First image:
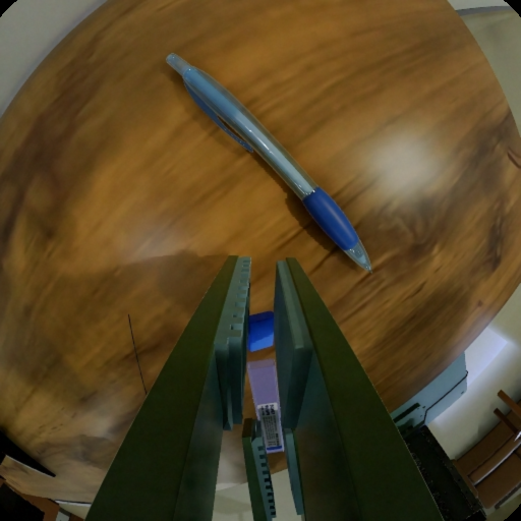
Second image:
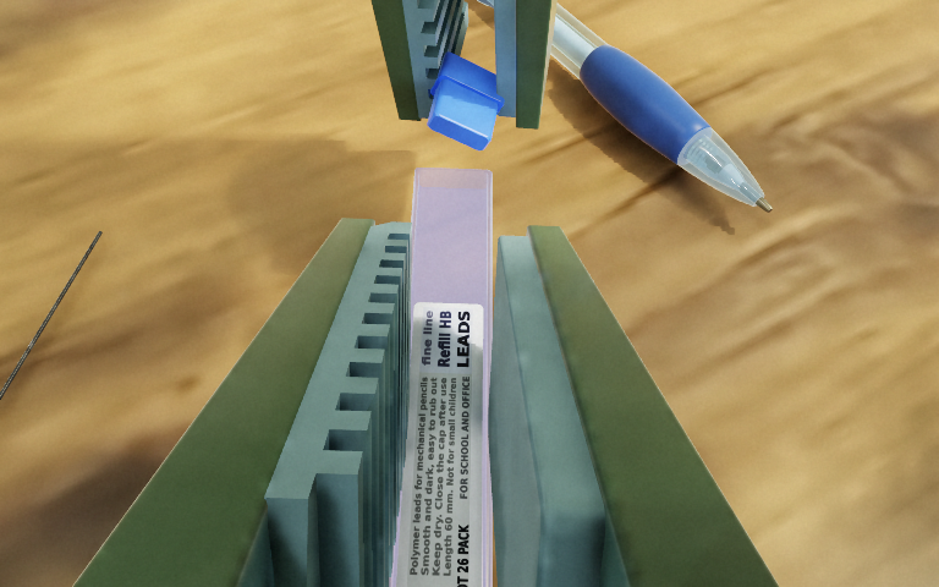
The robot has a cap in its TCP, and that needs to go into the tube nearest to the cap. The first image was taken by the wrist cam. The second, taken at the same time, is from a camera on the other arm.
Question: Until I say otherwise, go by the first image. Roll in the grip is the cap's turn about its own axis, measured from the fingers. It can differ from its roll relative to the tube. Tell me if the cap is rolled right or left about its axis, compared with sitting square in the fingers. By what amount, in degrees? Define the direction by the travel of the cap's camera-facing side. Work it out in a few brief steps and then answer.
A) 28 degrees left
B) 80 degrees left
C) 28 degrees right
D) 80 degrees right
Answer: Across its leading end, its midline runs from [247, 349] to [271, 343]
Square in the fingers, that would run from [246, 346] to [272, 346]
So it's rolled about 28° right
Answer: C
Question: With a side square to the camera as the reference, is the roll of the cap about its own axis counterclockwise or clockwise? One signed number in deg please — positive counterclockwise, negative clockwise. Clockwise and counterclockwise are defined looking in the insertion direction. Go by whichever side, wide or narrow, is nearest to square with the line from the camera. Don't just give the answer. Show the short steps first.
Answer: Across its leading end, its midline runs from [247, 349] to [271, 343]
Square to the camera, that would run from [246, 345] to [272, 346]
So it's rolled about 29° counterclockwise
Answer: 29
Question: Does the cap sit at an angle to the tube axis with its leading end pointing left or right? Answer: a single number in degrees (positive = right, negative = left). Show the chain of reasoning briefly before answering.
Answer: Leading end at [259, 346]
10 mm back along its center line: [260, 323]
If it were straight, that would be at [256, 323]
The difference has a component of 4.4 px right
At about 2.98 px/mm, that's 4.4 / 2.98 = 1.5 mm
Its back end leans asin(1.5 / 10) = 9° that way, so its leading end points left
Answer: -9
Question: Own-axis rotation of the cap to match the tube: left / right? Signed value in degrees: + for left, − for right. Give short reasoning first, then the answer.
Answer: Across its leading end, its midline runs from [247, 349] to [271, 343]
Matched to the tube, that would run from [246, 346] to [272, 346]
So it's rolled about 23° right
Answer: 23
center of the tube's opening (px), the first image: [260, 364]
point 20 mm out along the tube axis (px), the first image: [254, 320]
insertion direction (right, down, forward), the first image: [0.11, 0.94, 0.31]
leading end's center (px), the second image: [458, 133]
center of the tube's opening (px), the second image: [453, 179]
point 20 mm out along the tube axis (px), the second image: [456, 79]
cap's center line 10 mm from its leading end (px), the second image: [469, 86]
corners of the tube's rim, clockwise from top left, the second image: [418, 169], [488, 171], [486, 189], [419, 187]
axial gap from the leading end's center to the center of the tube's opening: 8.7 mm
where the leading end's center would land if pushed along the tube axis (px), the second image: [457, 179]
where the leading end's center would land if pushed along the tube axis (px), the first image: [262, 364]
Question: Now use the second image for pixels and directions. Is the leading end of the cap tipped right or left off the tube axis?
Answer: left
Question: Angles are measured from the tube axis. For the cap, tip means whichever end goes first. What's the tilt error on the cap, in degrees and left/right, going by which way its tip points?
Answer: 8° left
